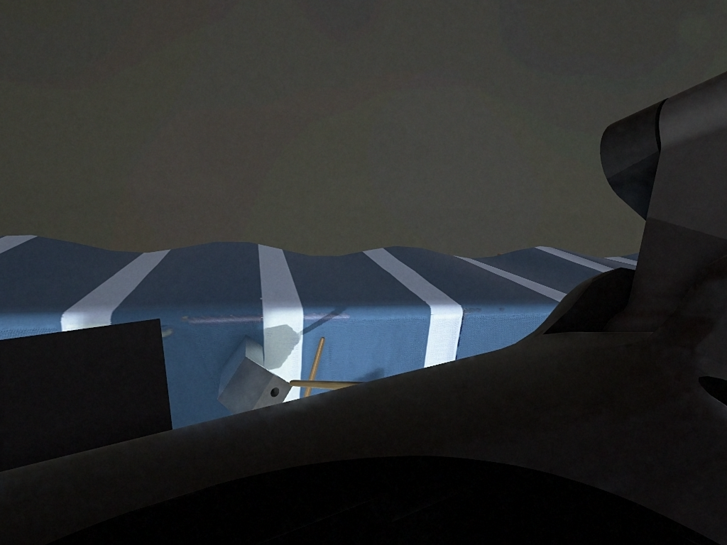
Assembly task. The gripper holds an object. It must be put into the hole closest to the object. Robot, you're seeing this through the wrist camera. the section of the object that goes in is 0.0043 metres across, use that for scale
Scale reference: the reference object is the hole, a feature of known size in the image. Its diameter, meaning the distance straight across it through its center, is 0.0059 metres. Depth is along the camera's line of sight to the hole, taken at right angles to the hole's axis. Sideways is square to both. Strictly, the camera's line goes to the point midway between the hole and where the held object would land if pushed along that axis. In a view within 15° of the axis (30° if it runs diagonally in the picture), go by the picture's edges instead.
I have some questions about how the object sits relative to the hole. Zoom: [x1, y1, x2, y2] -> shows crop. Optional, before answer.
[240, 330, 340, 430]
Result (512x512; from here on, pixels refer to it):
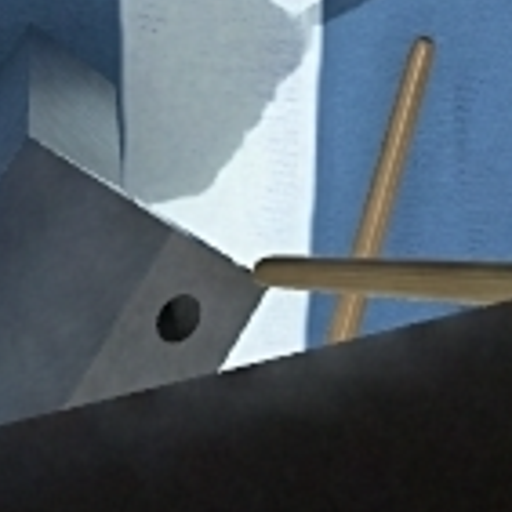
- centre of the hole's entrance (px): x=179, y=318
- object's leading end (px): x=259, y=270
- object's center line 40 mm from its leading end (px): x=476, y=282

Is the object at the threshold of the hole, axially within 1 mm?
yes
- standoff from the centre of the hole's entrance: 0.5 mm
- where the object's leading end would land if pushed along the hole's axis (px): x=257, y=269

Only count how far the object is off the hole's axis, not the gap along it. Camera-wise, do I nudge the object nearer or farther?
nearer

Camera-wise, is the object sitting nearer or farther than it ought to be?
farther

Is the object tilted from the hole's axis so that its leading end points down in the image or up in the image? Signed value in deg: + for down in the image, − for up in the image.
15
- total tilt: 17°
